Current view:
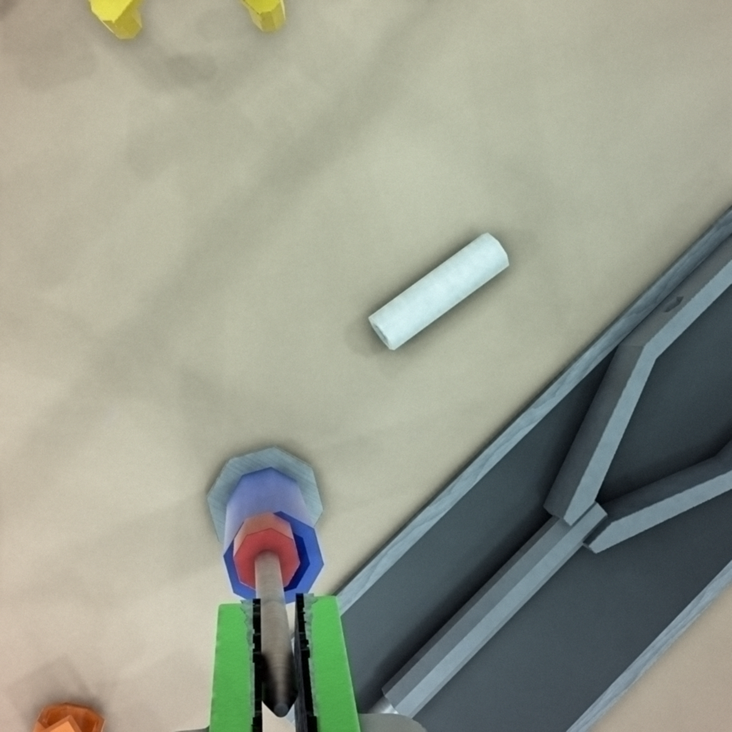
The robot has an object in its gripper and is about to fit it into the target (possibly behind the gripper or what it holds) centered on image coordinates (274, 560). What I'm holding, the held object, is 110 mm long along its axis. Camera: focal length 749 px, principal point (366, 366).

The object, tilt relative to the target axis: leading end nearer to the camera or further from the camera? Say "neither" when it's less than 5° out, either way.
neither
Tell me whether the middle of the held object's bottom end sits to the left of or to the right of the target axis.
left
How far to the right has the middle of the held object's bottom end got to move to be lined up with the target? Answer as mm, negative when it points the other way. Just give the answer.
2.1
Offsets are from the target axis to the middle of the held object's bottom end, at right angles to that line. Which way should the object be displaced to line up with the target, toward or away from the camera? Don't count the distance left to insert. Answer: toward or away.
away
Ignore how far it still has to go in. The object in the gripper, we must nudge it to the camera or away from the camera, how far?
Away from the camera, 6.7 mm.
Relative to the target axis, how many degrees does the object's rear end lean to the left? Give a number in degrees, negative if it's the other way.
0
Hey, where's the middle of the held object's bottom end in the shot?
(265, 541)
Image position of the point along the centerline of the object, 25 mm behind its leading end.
(267, 565)
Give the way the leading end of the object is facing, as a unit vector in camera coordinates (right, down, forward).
[-0.16, -0.04, 0.99]
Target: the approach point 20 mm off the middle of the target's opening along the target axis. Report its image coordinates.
(277, 581)
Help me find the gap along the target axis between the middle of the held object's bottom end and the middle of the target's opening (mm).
0.3
